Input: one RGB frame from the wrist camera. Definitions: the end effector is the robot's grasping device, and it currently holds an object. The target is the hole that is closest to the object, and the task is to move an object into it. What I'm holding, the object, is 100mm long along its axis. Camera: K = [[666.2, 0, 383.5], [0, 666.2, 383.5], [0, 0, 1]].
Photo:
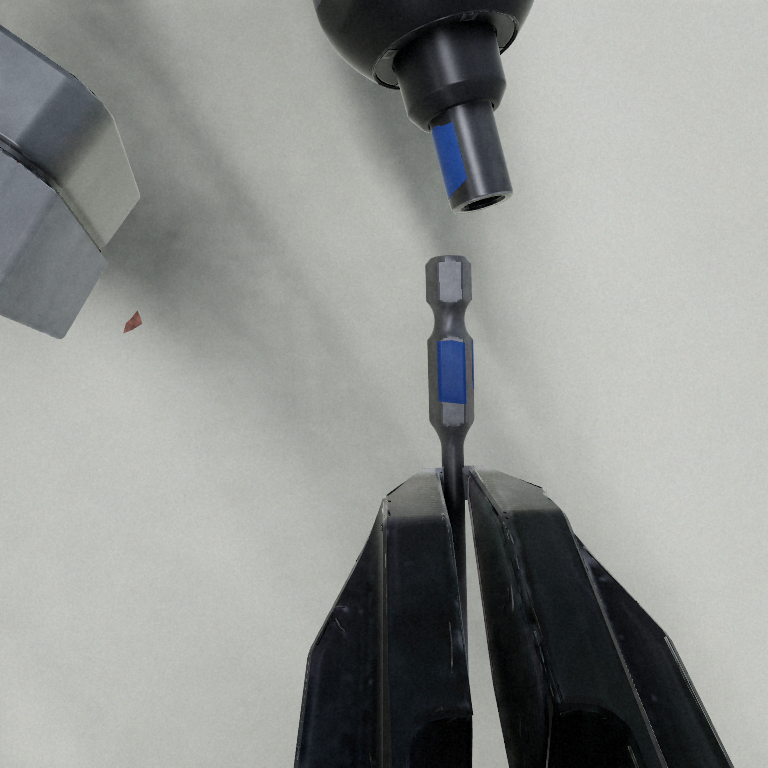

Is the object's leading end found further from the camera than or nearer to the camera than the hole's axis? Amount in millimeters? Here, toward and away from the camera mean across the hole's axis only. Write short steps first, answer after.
Leading end at [447, 257], hole at [482, 203]
Gap along the axis ≈ 7.5 mm
Pushed straight in, it lands at [435, 209]
Its miss has a component of 7.9 px nearer to the camera
Scale that way ≈ 1.18 px/mm
Offset = 7.9 / 1.18 = 6.7 mm
=> Nearer, 6.7 mm
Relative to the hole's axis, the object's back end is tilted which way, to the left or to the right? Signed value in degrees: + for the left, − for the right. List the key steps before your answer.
Leading end at [447, 257]
30 mm back along its center line: [452, 449]
If it were straight, that would be at [495, 444]
The difference has a component of 43.1 px to the left
At about 6.39 px/mm, that's 43.1 / 6.39 = 6.7 mm
Its back end leans asin(6.7 / 30) = 13° that way, so its leading end points to the right
=> 13
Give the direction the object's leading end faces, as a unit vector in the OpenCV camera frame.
[-0.03, -1.00, -0.08]
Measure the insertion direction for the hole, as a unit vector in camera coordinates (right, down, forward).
[-0.25, -0.97, -0.04]
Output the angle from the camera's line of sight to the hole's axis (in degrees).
80 deg
